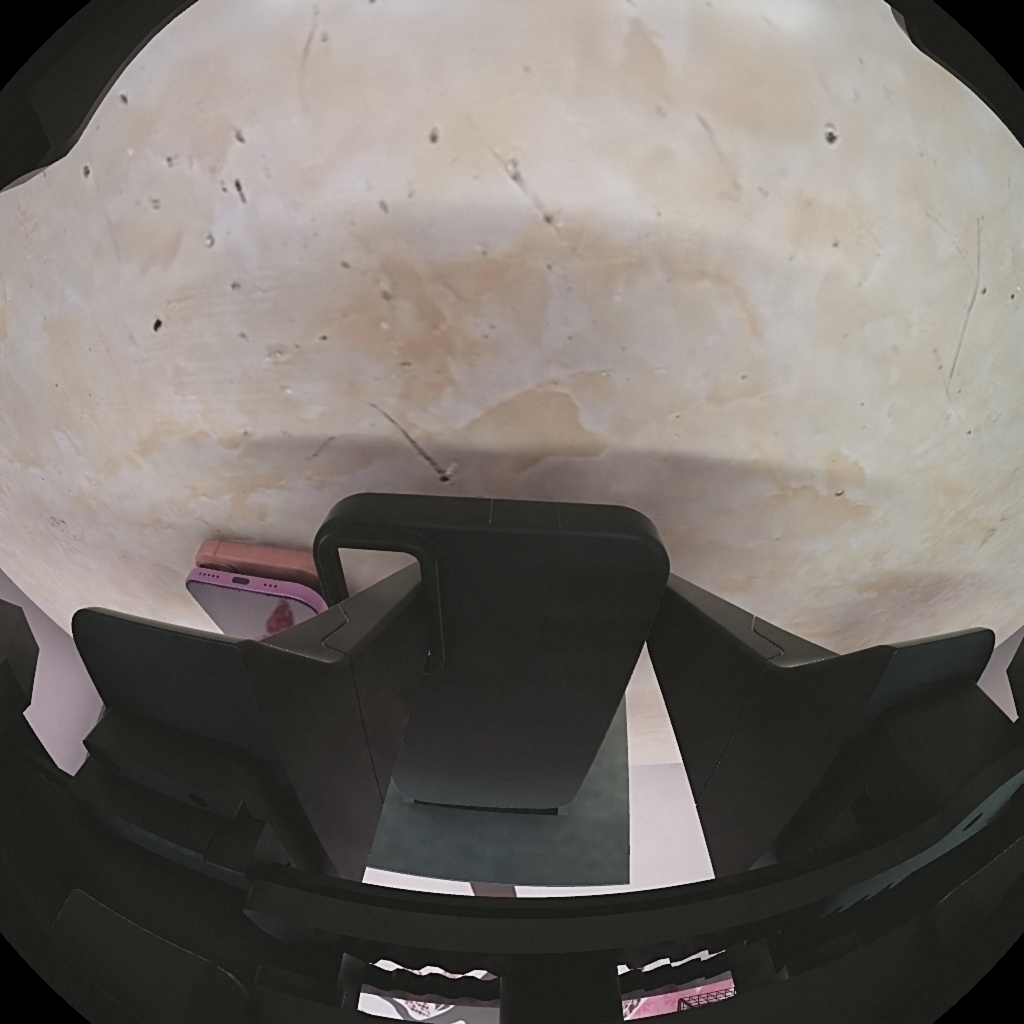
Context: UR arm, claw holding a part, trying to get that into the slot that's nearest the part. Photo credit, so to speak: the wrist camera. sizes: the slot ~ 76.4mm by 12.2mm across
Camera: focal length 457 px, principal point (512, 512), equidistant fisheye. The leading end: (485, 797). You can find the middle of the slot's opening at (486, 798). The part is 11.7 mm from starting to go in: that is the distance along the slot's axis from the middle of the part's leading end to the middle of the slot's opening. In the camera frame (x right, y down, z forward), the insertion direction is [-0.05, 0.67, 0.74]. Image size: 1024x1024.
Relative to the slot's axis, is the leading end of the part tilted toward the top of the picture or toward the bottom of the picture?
Down
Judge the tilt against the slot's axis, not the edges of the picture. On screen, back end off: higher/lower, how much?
Higher, 13°
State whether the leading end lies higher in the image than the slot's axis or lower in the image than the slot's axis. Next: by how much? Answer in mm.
Lower, 0.5 mm
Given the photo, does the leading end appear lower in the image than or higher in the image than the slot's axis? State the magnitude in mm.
Lower, 0.5 mm
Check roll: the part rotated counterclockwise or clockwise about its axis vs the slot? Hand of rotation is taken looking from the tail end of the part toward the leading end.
Counterclockwise
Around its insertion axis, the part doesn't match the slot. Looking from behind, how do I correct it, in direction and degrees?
Clockwise by 2°
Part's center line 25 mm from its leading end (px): (485, 776)
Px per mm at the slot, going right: 2.2
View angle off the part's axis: 20°
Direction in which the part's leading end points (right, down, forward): [-0.05, 0.82, 0.56]
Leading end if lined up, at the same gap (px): (486, 796)
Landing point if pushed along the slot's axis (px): (485, 799)
